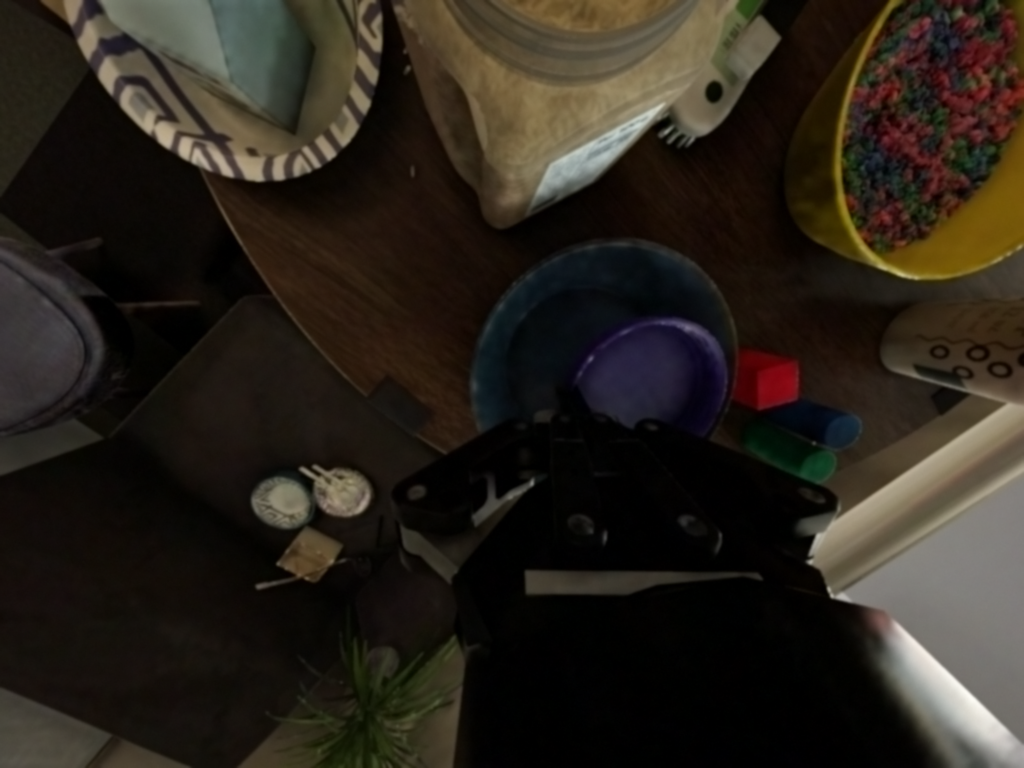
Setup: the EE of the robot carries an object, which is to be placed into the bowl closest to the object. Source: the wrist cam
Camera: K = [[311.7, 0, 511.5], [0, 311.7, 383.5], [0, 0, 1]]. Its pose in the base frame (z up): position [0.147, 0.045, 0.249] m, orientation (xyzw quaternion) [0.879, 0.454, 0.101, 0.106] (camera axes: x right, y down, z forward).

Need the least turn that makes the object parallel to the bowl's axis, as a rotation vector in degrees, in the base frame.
[1, -8, 0]
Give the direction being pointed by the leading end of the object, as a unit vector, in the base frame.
[-0.15, -0.01, -0.99]
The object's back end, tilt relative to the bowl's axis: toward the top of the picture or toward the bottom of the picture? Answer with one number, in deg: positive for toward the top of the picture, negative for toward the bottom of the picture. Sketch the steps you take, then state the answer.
Leading end at [632, 393]
10 mm back along its center line: [641, 401]
If it were straight, that would be at [640, 399]
The difference has a component of 1.9 px toward the bottom of the picture
At about 1.71 px/mm, that's 1.9 / 1.71 = 1.1 mm
Its back end leans asin(1.1 / 10) = 6° that way, so its leading end points toward the top of the picture
Answer: -6
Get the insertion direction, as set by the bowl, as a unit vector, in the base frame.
[0.00, 0.00, -1.00]
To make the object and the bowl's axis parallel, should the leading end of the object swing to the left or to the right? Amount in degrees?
6° right
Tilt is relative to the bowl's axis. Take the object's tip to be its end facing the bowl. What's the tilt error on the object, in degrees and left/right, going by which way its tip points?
6° left
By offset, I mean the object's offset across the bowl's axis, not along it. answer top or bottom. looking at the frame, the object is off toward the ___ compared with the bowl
top
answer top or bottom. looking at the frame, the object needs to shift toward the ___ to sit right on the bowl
bottom
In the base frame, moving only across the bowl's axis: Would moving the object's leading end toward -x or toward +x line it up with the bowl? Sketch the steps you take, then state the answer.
Move to the right ≈ -9.1 mm, along [0.57, 0.82, 0.00]
Move toward the bottom of the picture ≈ 1.3 mm, along [0.82, -0.57, 0.00]
x: -9.1 × 0.57 + 1.3 × 0.82 = -4.1 mm
Answer: -x
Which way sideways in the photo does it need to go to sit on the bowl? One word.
left
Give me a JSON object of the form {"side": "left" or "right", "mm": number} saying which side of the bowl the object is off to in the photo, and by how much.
{"side": "right", "mm": 9.1}
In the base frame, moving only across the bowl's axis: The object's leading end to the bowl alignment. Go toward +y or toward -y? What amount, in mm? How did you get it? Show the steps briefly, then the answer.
Move to the right ≈ -9.1 mm, along [0.57, 0.82, 0.00]
Move toward the bottom of the picture ≈ 1.3 mm, along [0.82, -0.57, 0.00]
y: -9.1 × 0.82 + 1.3 × -0.57 = -8.2 mm
Answer: 8.2 mm -y
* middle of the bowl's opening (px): [605, 387]
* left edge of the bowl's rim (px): [473, 390]
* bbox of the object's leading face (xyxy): [558, 316, 702, 458]
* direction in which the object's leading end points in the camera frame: [-0.18, -0.38, 0.91]
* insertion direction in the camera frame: [-0.08, -0.28, 0.96]
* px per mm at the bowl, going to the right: 1.5
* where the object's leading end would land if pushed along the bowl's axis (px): [619, 384]
